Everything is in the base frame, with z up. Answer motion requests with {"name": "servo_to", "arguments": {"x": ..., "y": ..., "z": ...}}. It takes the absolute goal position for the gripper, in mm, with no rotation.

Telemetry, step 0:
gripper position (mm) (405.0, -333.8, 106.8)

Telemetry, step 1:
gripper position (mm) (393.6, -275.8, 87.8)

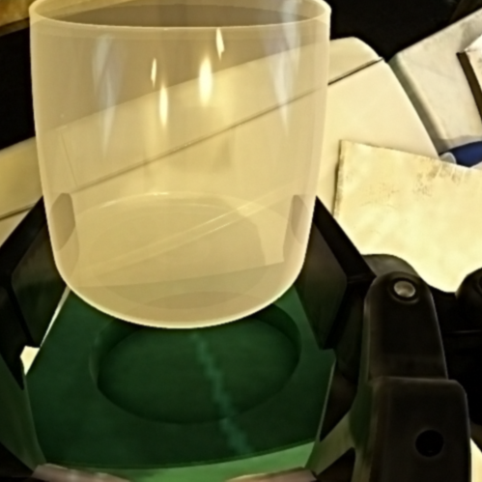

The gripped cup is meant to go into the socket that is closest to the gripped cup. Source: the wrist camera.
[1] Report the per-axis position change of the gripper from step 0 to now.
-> (-11.4, 58.0, -19.0)
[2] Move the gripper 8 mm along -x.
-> {"name": "servo_to", "arguments": {"x": 385.6, "y": -275.8, "z": 87.8}}
